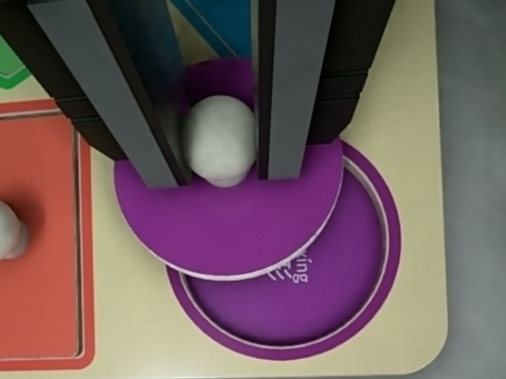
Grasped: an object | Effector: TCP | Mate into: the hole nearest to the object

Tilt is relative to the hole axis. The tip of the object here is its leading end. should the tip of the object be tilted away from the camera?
yes
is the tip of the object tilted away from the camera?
no
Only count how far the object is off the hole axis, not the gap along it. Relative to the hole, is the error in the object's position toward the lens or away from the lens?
Away from the lens
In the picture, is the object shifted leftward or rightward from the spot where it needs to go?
It's shifted leftward.
